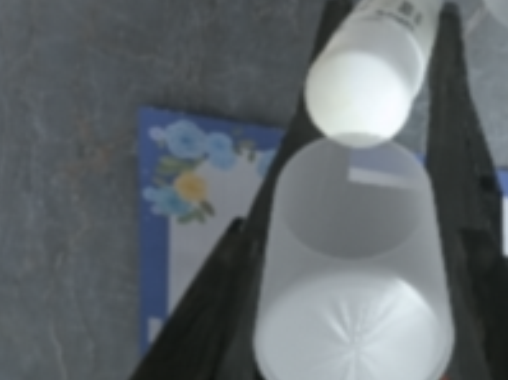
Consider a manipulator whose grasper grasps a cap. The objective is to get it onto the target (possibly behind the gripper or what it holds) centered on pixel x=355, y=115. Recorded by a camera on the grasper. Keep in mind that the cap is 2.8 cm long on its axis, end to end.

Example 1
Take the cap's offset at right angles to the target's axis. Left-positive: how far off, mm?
-4.4 mm
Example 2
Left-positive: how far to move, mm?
4.4 mm
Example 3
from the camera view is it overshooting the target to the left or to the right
to the right
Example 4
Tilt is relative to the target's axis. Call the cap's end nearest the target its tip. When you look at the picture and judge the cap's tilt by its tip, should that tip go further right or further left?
The tip should go further right.
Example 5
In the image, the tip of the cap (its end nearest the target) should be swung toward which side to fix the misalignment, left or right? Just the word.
right
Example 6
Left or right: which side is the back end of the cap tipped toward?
Right
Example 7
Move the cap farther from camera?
Yes
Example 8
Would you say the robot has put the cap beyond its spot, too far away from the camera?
No
